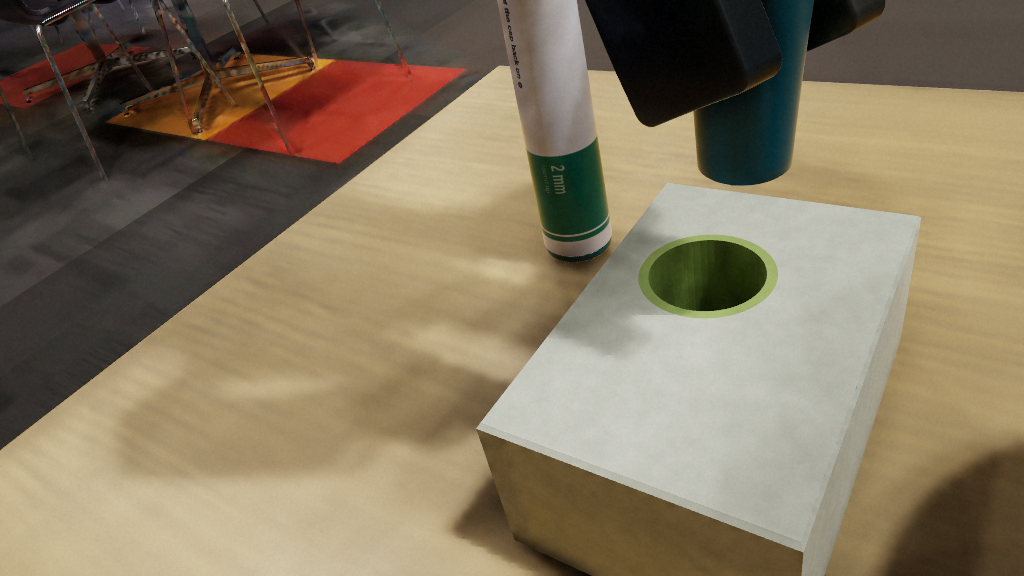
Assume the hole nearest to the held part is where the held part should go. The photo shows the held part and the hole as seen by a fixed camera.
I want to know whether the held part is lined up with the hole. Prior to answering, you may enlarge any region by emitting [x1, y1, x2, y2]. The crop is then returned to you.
[540, 80, 910, 450]
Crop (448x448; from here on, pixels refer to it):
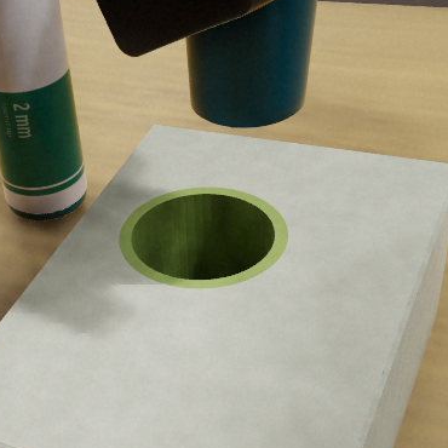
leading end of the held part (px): [246, 101]
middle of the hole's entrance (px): [201, 234]
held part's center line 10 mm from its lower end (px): [248, 27]
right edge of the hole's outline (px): [274, 232]
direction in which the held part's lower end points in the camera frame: [0.18, 0.77, 0.61]
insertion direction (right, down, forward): [0.20, 0.77, 0.60]

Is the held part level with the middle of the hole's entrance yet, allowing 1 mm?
no
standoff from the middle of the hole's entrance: 25 mm
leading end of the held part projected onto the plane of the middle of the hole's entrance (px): [247, 254]
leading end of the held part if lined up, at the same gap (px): [194, 85]

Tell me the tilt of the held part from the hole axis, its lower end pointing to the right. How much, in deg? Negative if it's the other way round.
-1

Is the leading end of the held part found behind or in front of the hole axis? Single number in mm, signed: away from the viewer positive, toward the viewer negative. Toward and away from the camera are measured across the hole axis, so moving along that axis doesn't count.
-5

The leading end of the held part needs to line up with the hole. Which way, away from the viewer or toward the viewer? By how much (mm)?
5 mm away

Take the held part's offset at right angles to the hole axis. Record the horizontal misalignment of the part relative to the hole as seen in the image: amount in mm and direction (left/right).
6 mm right

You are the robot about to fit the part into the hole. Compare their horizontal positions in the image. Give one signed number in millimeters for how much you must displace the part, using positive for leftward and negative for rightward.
+6 mm
